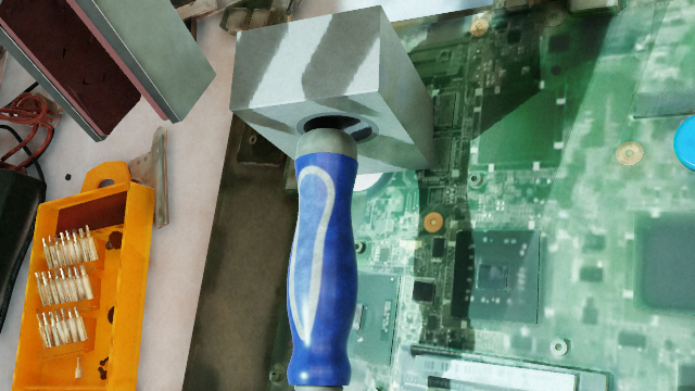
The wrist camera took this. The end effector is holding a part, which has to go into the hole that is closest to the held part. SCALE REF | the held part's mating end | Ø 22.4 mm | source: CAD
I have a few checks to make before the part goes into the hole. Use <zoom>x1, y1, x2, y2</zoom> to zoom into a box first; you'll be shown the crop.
<zoom>150, 20, 470, 340</zoom>
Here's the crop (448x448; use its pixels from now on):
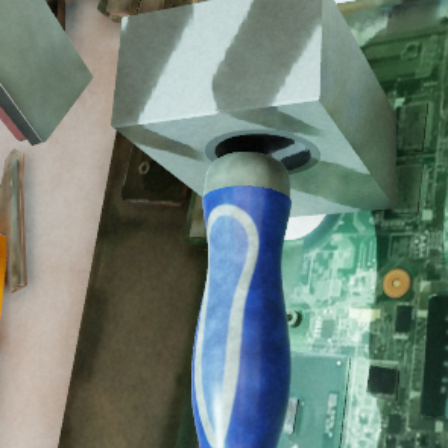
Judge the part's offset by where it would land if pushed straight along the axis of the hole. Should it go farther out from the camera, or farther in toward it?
Farther in toward the camera, 1.5 mm.
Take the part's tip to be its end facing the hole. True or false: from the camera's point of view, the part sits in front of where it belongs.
False
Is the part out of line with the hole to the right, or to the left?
left
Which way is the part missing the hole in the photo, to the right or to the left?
It's missing it to the left.
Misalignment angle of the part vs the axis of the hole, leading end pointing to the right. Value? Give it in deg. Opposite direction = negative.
-1
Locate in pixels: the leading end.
[248, 158]
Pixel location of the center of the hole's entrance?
[262, 154]
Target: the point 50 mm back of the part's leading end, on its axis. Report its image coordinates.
[242, 346]
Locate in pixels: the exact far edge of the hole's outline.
[261, 172]
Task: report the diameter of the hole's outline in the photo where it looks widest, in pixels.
96 px
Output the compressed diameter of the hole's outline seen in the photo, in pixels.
38 px
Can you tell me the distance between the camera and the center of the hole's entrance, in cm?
22.2 cm
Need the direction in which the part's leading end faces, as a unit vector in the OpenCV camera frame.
[0.02, -0.95, 0.30]
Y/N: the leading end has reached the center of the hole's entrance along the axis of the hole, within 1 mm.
yes
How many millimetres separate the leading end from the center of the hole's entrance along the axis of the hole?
0.9 mm
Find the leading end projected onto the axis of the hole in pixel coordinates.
[262, 157]
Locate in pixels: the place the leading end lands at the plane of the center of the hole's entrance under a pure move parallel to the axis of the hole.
[248, 155]
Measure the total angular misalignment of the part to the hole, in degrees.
1 deg
